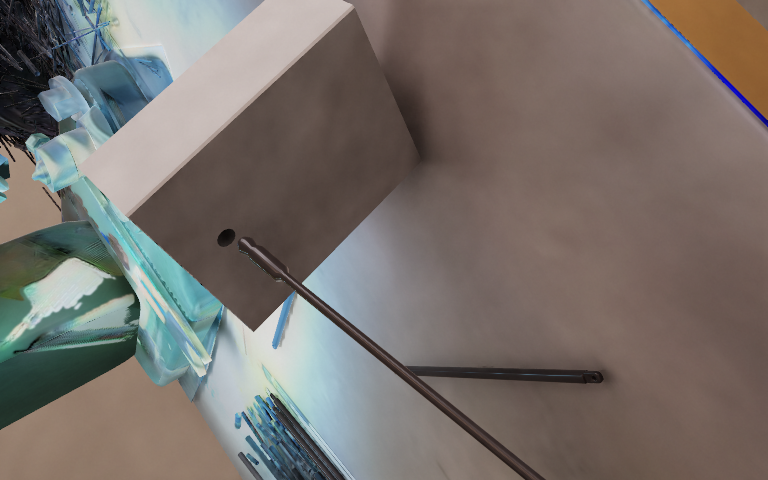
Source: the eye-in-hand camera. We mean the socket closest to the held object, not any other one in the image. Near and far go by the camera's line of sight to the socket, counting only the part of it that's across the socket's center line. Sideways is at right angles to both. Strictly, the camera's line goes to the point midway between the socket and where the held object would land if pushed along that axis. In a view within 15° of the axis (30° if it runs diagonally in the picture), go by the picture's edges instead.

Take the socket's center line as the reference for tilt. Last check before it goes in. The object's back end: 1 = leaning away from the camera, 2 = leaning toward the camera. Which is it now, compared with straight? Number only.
1
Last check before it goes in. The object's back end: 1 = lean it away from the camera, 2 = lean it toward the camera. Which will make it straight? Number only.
2
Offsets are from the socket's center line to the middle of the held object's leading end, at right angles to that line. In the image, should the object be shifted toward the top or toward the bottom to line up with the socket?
Toward the bottom
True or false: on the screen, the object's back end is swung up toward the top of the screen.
True
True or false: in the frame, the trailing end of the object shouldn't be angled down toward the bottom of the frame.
False
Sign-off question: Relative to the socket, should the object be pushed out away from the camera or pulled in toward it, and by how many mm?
Out away from the camera, 8.2 mm
